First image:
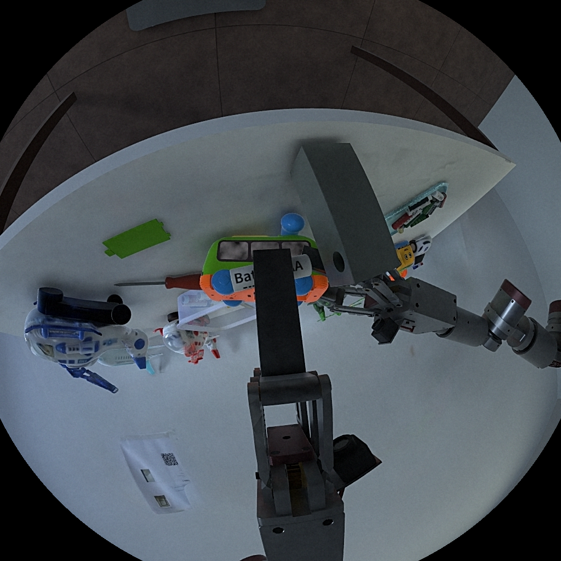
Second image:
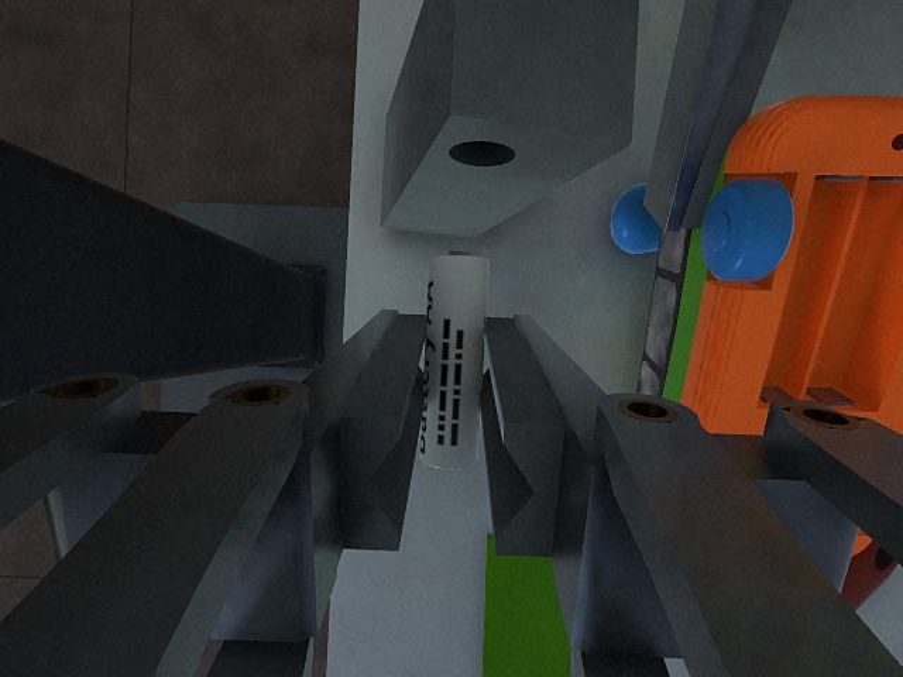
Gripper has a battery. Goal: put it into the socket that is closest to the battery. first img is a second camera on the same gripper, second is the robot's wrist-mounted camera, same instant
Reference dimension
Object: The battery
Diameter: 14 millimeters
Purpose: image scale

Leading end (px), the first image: (309, 264)
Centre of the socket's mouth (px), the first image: (338, 261)
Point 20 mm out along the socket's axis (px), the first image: (312, 270)
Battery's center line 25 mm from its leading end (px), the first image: (271, 272)
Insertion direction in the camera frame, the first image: [0.93, -0.30, 0.20]
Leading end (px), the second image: (459, 251)
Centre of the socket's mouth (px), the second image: (481, 154)
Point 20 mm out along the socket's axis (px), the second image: (477, 242)
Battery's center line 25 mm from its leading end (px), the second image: (454, 358)
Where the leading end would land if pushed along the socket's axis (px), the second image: (464, 158)
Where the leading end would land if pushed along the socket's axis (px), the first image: (338, 255)
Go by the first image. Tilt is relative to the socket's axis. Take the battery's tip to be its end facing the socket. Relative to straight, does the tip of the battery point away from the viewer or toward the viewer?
toward
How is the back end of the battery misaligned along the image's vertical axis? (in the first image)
Tilted up
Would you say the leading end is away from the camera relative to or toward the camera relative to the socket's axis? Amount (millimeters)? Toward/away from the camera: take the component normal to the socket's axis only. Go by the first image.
Toward, 2.7 mm
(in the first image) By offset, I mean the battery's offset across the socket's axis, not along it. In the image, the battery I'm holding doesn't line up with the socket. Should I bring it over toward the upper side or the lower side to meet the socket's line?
lower
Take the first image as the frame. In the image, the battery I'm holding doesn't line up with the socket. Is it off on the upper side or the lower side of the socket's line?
upper
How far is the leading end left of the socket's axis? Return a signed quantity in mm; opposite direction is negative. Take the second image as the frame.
3.8
